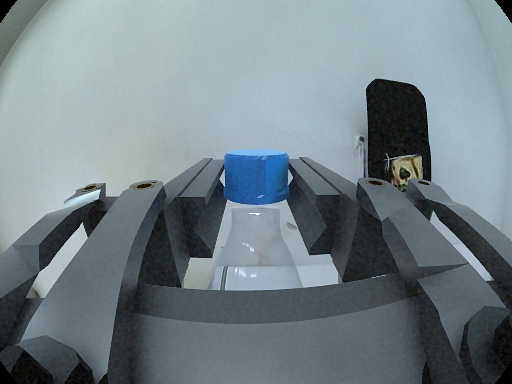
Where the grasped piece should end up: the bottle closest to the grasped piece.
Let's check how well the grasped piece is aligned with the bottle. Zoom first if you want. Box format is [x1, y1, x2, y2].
[190, 130, 290, 230]
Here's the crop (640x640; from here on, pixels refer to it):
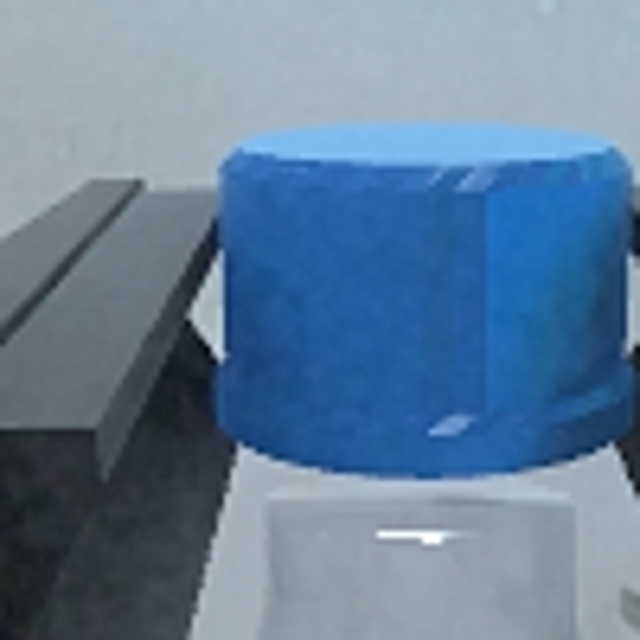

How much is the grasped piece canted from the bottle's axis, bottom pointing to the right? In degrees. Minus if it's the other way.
0

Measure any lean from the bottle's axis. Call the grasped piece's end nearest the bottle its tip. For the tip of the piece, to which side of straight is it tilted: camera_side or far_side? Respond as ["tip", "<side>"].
["tip", "far_side"]

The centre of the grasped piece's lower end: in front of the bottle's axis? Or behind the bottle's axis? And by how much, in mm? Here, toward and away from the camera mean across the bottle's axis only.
Hard to tell from this view: probably between 9.0 mm in front and 3.0 mm behind. I'd look again from closer, or from another side.

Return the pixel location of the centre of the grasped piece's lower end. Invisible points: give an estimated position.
(425, 406)

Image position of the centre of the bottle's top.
(418, 501)

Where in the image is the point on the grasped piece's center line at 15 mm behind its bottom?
(425, 217)

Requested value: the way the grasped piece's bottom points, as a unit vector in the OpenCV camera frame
[0.00, 0.95, 0.30]

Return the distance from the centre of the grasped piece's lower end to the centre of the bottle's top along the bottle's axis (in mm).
8.6

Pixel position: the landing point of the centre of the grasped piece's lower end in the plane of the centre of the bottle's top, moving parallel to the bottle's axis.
(425, 514)

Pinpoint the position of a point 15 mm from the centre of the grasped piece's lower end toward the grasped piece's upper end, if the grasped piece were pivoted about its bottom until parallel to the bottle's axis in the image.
(425, 214)
